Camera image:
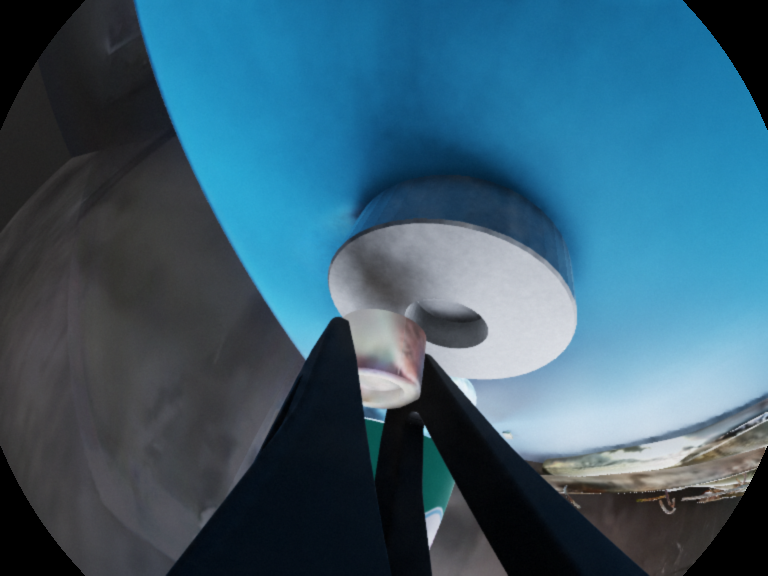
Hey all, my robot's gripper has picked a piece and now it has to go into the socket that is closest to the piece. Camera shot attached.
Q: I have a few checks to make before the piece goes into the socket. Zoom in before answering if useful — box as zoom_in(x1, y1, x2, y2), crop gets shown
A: zoom_in(210, 180, 510, 480)
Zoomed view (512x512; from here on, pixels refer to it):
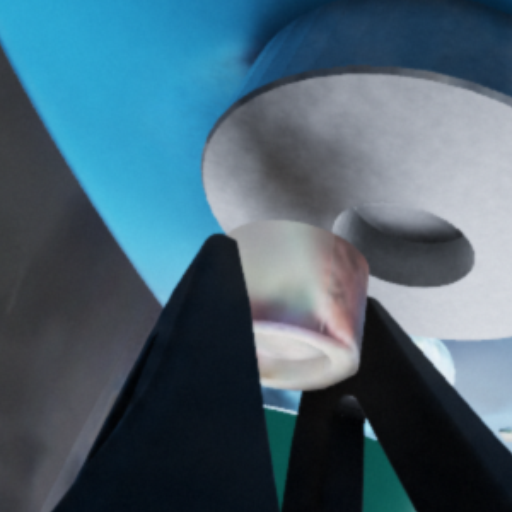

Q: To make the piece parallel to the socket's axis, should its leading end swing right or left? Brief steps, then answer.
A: Leading end at (293,265)
10 mm back along its center line: (282,327)
If it were straight, that would be at (269,326)
The difference has a component of 13.0 px right
At about 7.38 px/mm, that's 13.0 / 7.38 = 1.8 mm
Its rear end leans asin(1.8 / 10) = 10° that way, so its leading end points left
Answer: Right

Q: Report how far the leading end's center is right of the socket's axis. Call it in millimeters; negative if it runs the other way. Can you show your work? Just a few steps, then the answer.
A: Leading end at (293,265), socket at (401,249)
Gap along the axis ≈ 8.3 mm
Pushed straight in, it lands at (311,220)
Its miss has a component of 94.3 px left
Scale that way ≈ 6.55 px/mm
Offset = 94.3 / 6.55 = 14.4 mm
Answer: -14.4

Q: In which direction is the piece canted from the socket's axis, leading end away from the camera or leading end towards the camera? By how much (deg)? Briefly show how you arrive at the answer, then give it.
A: If it were straight, the piece would be seen about 64° from end-on
It's seen about 59° from end-on
Its rear end leans 64 - 59 = 5° towards the camera, so its leading end points away from the camera
Answer: 5° away

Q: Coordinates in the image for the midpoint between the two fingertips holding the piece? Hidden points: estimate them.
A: (278,293)

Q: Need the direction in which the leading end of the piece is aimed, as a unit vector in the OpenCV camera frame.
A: [0.16, -0.75, 0.65]

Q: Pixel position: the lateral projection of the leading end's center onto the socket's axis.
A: (388,297)

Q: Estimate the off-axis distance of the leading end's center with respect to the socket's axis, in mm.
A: 14.4
